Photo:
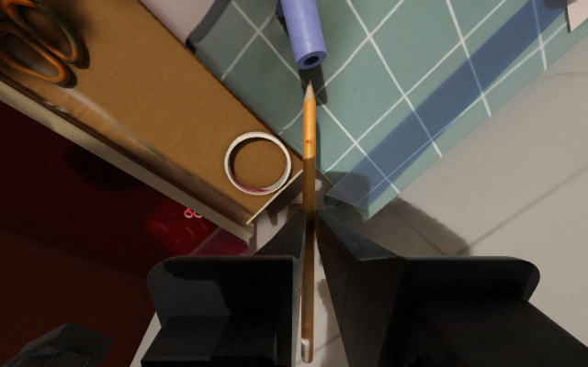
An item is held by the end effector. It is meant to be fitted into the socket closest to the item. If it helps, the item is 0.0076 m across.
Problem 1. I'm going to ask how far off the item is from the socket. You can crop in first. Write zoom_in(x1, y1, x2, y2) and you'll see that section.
zoom_in(250, 20, 350, 120)
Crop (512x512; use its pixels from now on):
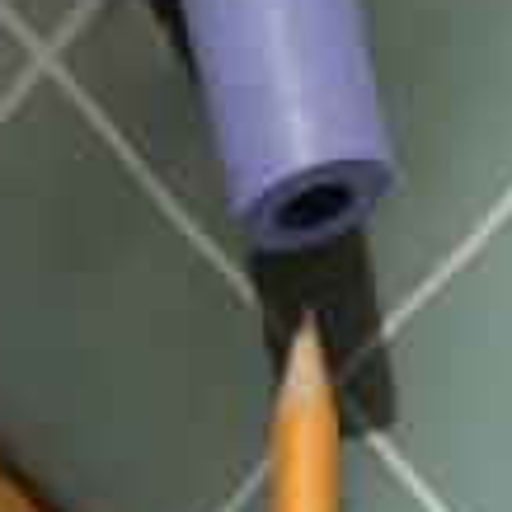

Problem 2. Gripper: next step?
Swing the item's rear end 13 degrees right and 11 degrees away from the camera, pivoting on its leading end. Shift the item 3 mm right and 5 mm toward the camera. Then slide it straight in.

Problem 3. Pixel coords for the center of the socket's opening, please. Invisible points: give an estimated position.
(313, 208)

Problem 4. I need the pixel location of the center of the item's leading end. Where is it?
(306, 301)

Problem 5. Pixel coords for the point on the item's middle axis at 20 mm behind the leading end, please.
(305, 476)

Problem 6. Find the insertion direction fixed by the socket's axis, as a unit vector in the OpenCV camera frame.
[-0.25, -0.96, -0.14]

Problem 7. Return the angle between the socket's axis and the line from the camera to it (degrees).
67 degrees

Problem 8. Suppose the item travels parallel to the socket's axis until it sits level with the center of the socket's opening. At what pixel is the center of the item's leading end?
(292, 238)

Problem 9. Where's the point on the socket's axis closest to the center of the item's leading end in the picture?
(329, 275)
